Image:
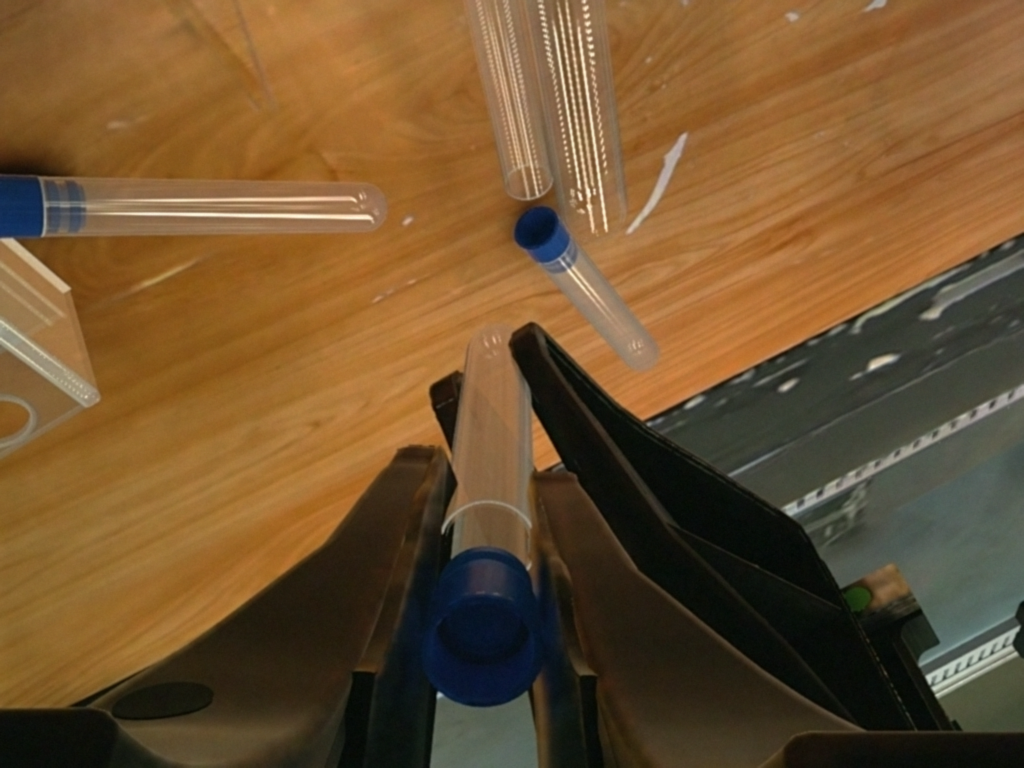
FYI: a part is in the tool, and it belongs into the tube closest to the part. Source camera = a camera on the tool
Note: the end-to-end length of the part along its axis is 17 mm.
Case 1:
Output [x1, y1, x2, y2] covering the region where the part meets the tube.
[350, 440, 620, 710]
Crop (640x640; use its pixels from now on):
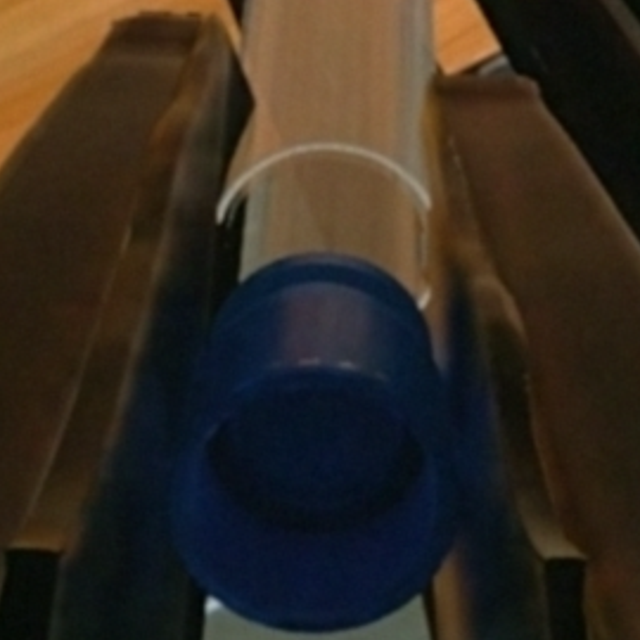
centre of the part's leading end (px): [321, 342]
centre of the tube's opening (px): [326, 248]
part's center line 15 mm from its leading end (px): [313, 485]
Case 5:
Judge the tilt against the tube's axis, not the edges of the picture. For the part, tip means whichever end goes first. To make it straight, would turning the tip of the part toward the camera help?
Yes
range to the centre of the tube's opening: 14.1 cm
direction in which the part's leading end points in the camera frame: [0.00, -0.25, 0.97]
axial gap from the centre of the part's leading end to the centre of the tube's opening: 6.7 mm
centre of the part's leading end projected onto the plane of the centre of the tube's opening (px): [325, 276]
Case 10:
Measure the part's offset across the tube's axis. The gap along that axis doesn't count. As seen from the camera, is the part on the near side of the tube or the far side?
far
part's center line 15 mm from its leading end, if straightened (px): [312, 516]
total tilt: 6.0°
